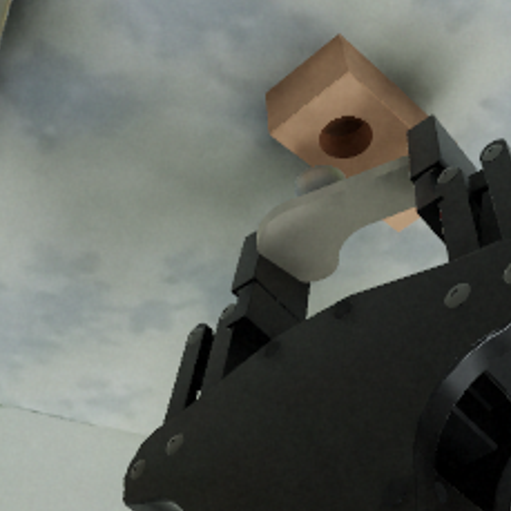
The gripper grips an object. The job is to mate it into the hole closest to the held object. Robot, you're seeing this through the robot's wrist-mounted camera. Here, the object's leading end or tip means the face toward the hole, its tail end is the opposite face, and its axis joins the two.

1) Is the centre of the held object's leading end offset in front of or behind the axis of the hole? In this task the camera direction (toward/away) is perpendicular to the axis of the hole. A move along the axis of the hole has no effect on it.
In front
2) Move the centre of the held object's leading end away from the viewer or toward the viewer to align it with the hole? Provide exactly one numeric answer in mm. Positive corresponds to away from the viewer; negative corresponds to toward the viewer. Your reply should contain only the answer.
+3.3
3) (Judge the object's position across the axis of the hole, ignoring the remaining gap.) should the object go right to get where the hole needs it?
yes
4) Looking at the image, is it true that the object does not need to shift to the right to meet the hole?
No
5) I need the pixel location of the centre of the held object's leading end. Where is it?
[319, 177]
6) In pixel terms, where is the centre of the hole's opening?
[345, 137]
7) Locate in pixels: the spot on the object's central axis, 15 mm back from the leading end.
[327, 222]
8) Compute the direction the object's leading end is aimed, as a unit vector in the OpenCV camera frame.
[-0.16, -0.66, 0.73]
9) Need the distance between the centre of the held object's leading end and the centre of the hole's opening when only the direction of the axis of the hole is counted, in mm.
16.3 mm
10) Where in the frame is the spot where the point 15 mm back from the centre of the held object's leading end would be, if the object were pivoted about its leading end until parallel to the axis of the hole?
[326, 222]
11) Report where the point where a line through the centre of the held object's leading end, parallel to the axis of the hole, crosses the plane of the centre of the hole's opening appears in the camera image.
[312, 134]
